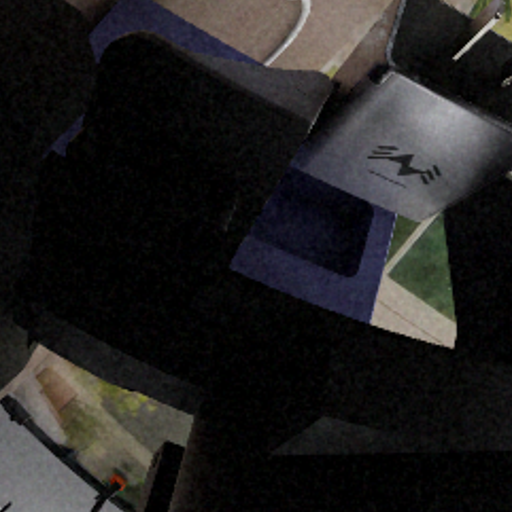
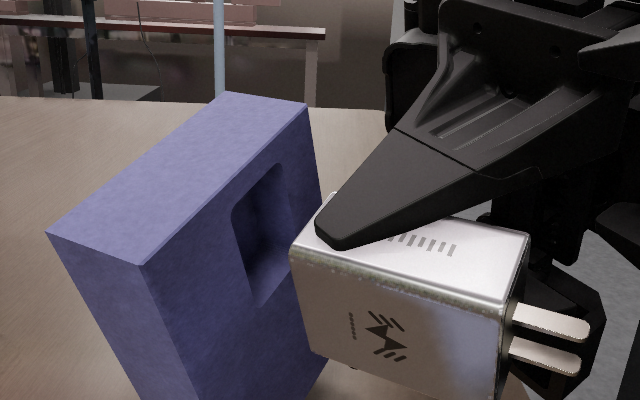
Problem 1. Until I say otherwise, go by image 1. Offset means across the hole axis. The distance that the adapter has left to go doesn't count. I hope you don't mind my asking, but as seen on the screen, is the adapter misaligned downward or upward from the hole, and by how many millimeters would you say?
Upward, 10.9 mm

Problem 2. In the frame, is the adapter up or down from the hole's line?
It's up from the line in the frame.

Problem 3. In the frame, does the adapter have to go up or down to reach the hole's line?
It has to go down in the frame.

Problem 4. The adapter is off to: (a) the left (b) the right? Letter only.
b

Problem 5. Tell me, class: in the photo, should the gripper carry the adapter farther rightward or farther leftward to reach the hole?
It should carry it farther leftward.
